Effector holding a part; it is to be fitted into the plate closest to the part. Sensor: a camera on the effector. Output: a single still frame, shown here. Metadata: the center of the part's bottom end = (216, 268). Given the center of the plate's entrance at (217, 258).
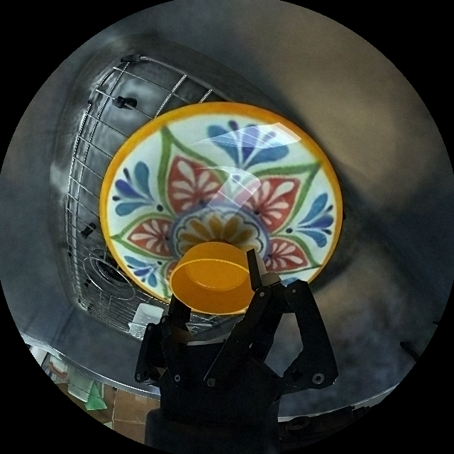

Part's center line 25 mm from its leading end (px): (214, 289)
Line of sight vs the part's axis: 45°
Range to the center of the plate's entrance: 16.3 cm
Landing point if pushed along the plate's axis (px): (217, 258)
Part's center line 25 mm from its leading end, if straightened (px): (215, 290)

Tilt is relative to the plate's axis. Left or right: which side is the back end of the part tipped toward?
Left

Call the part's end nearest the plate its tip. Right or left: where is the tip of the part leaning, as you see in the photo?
right

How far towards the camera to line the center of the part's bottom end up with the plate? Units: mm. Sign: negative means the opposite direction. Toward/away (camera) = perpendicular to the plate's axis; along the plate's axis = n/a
-0.3

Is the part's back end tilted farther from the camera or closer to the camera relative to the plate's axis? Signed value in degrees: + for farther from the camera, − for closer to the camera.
-3

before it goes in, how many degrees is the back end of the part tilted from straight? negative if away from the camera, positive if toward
+3°
